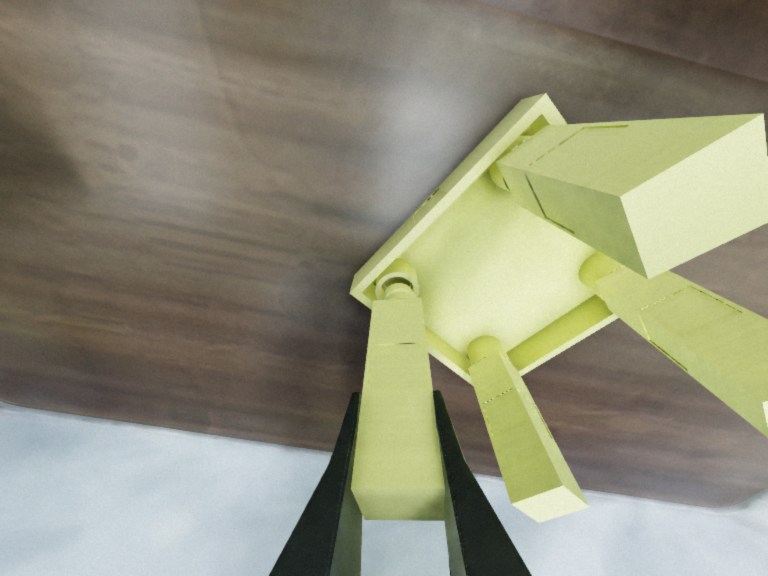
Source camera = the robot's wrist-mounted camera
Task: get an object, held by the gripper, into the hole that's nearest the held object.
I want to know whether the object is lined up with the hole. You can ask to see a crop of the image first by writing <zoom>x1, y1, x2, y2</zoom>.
<zoom>320, 220, 490, 390</zoom>
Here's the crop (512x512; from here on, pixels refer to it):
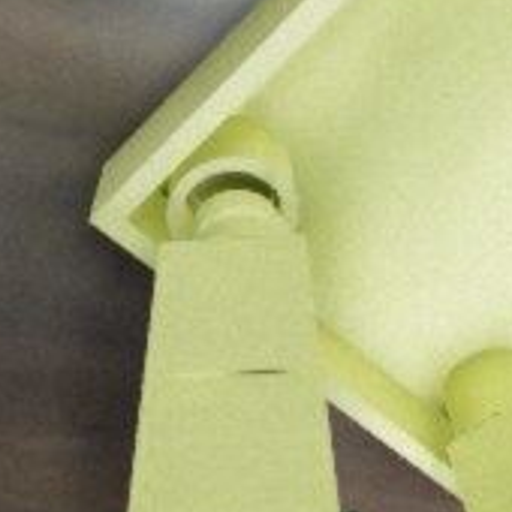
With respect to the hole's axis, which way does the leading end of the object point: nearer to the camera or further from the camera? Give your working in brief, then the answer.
If it were straight, the object would be seen about 31° from end-on
It's seen about 36° from end-on
Its tail end leans 36 - 31 = 5° further from the camera, so its leading end points nearer to the camera
Answer: Nearer
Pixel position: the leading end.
[236, 223]
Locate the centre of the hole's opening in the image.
[232, 216]
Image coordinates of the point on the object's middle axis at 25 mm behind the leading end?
[237, 292]
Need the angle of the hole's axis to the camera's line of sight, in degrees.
30°
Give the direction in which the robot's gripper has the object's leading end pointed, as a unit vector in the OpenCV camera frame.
[0.04, -0.57, 0.82]
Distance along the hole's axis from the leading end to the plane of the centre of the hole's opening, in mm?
4.0 mm
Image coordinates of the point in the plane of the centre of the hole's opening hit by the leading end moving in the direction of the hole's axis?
[236, 215]
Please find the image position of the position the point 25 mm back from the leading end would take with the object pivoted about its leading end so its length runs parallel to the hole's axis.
[238, 283]
